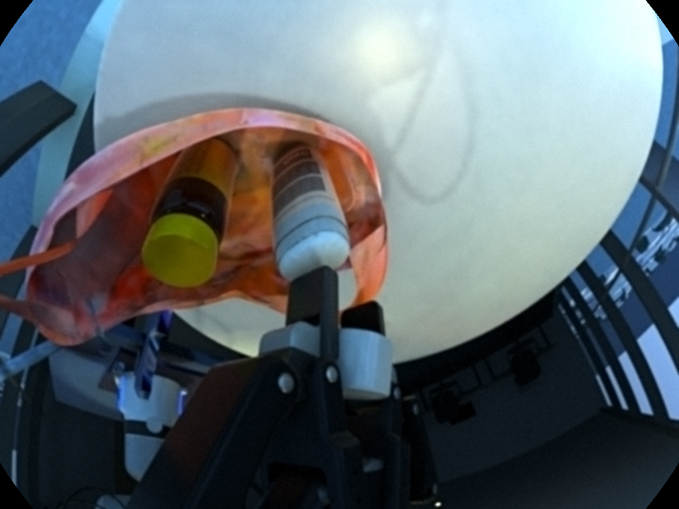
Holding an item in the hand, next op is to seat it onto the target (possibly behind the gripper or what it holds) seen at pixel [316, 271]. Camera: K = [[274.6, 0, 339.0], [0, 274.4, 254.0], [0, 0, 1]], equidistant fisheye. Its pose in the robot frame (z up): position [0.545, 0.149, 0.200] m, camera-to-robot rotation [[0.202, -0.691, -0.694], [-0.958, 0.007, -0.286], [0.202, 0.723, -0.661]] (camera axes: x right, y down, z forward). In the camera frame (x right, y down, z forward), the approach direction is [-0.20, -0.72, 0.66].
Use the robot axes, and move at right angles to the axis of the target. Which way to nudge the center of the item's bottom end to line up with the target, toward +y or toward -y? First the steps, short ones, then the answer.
Move to the right ≈ -3.6 mm, along [0.28, -0.96, 0.00]
Move further from the camera ≈ 1.3 mm, along [-0.96, -0.28, 0.00]
y: -3.6 × -0.96 + 1.3 × -0.28 = 3.1 mm
So: +y
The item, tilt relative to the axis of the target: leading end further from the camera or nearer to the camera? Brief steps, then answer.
If it were straight, the item would be seen about 67° from end-on
It's seen about 73° from end-on
Its rear end leans 73 - 67 = 6° further from the camera, so its leading end points nearer to the camera
So: nearer
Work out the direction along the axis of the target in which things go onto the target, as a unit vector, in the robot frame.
[0.00, 0.00, -1.00]
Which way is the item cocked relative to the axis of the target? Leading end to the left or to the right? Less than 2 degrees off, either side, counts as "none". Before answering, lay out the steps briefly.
Leading end at (339, 343)
10 mm back along its center line: (336, 367)
If it were straight, that would be at (344, 366)
The difference has a component of 8.5 px to the left
At about 2.55 px/mm, that's 8.5 / 2.55 = 3.3 mm
Its rear end leans asin(3.3 / 10) = 19° that way, so its leading end points to the right
So: right
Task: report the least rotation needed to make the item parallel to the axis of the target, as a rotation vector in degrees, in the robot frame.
[17, 10, 0]
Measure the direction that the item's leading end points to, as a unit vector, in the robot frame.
[0.18, -0.29, -0.94]
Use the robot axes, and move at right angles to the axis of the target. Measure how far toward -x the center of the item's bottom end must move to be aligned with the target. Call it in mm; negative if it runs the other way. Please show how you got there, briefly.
Move to the right ≈ -3.6 mm, along [0.28, -0.96, 0.00]
Move further from the camera ≈ 1.3 mm, along [-0.96, -0.28, 0.00]
x: -3.6 × 0.28 + 1.3 × -0.96 = -2.3 mm
So: 2.3
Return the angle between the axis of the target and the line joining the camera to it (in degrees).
51 degrees
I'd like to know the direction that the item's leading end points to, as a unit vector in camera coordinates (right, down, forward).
[0.13, -0.80, 0.58]
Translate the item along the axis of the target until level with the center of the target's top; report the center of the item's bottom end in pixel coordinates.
(322, 268)
